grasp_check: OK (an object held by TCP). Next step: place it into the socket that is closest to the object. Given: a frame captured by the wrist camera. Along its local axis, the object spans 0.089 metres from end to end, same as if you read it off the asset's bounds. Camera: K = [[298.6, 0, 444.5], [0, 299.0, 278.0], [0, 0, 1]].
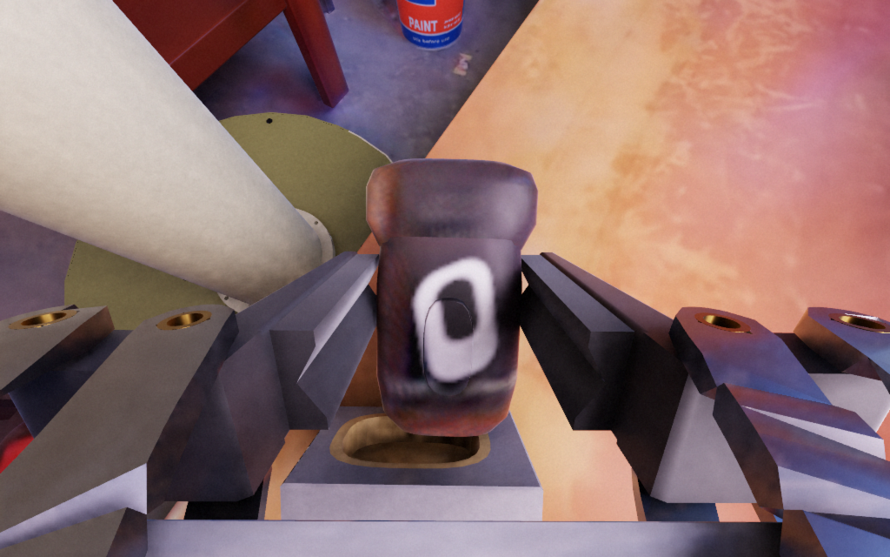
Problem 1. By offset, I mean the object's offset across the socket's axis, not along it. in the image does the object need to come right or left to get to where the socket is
left
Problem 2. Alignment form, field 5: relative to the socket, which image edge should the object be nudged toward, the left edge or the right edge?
Left edge
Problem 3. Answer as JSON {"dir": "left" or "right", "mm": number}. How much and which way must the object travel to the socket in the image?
{"dir": "left", "mm": 11.4}
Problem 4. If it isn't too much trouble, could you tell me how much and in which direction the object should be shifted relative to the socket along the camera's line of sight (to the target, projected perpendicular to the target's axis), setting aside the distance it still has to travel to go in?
6.0 mm toward the camera
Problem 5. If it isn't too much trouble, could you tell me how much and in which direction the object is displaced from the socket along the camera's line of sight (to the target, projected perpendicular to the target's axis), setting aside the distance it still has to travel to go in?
6.0 mm away from the camera
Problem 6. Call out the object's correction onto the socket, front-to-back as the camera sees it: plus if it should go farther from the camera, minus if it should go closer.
-6.0 mm
